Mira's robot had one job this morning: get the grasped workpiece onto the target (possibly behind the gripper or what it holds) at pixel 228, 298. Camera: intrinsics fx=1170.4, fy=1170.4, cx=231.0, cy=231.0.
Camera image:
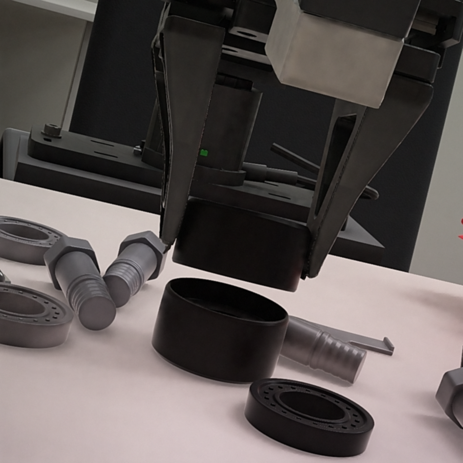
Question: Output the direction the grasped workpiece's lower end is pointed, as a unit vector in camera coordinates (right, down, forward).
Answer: [-0.24, 0.97, -0.02]
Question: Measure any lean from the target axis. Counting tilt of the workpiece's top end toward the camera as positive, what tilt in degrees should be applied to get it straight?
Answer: 12.1°
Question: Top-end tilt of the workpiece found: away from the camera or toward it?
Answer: The top end is tilted 12.1° away from the camera.
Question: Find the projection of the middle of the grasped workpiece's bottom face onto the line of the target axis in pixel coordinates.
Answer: [234, 277]
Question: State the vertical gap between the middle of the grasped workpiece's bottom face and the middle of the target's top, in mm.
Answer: 8.0 mm
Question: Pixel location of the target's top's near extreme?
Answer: [223, 315]
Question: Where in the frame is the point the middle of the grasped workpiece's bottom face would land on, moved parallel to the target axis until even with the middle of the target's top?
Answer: [227, 298]
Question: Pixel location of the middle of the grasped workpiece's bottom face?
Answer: [233, 277]
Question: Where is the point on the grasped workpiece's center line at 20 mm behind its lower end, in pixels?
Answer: [247, 221]
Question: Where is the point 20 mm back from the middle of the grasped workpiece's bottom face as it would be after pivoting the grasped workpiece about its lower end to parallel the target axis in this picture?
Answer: [248, 222]
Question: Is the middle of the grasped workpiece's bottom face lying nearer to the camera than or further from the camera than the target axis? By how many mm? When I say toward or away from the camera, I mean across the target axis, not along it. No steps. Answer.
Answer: Nearer, 0.1 mm
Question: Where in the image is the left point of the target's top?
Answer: [166, 281]
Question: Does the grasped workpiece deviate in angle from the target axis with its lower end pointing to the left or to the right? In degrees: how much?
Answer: Right, 1.5°
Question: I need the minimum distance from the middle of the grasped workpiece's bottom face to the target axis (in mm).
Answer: 0.3 mm
